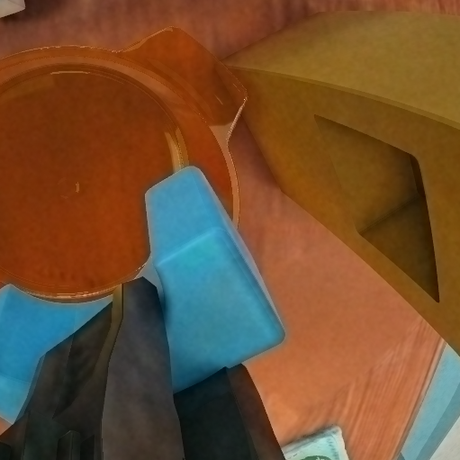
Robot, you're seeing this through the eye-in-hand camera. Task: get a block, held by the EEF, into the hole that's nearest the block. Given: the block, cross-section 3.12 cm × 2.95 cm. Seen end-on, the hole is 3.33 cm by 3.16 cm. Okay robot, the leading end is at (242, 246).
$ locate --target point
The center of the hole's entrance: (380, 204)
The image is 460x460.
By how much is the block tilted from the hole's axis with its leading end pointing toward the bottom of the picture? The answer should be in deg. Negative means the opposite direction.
5.0

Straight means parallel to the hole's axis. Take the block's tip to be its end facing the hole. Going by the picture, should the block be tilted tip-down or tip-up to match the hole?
tip-up

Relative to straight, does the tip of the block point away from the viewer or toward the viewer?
toward

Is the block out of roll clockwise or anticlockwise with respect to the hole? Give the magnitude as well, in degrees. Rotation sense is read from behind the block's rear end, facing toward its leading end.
Clockwise, 0.4 deg

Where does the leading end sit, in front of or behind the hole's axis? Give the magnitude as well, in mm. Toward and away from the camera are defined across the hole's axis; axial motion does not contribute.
Behind, 6.0 mm

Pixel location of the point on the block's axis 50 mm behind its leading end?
(53, 351)

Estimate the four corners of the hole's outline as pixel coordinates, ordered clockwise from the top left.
(312, 113), (417, 157), (440, 305), (357, 232)

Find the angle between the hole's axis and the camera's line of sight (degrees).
67.1 deg

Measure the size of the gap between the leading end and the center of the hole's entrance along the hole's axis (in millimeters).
27.6 mm

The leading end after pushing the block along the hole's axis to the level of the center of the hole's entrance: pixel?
(351, 179)

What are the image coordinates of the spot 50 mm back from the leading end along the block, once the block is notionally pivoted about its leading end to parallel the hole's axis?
(53, 372)
